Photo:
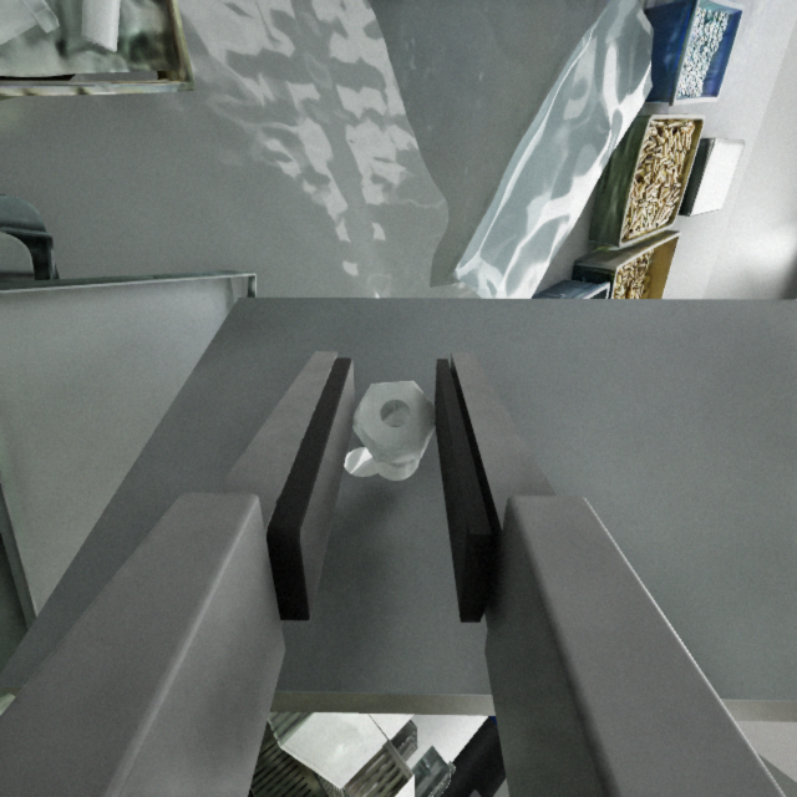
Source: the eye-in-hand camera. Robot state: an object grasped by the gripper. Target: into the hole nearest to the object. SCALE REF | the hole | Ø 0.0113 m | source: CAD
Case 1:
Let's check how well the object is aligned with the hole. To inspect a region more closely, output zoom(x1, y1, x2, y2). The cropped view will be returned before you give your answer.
zoom(240, 280, 550, 590)
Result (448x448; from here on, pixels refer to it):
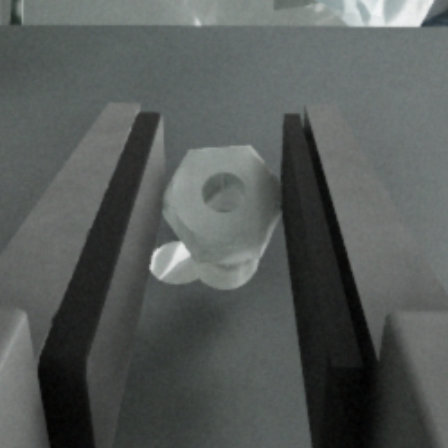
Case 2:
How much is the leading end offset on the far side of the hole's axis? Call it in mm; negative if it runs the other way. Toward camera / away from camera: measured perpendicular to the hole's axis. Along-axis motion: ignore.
-8.9
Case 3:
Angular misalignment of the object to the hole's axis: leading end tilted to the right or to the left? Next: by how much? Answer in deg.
Right, 1°
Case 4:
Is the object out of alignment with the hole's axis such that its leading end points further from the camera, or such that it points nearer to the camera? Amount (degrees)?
Further, 21°
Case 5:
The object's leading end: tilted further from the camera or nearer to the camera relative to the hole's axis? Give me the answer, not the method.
Further
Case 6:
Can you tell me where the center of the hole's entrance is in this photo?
[179, 260]
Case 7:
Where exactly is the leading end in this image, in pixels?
[225, 258]
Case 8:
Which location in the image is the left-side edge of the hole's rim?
[148, 262]
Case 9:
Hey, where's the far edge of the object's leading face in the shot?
[222, 227]
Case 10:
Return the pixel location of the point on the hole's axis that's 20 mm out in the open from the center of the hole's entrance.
[172, 179]
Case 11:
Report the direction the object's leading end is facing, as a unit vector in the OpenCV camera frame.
[0.00, 0.47, 0.88]
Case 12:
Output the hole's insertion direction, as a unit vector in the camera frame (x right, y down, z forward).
[0.01, 0.76, 0.65]
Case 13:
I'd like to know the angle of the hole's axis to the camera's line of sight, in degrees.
41°
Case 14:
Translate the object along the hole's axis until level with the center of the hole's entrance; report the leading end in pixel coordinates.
[225, 296]
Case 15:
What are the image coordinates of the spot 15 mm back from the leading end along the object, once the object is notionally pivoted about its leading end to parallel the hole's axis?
[224, 191]
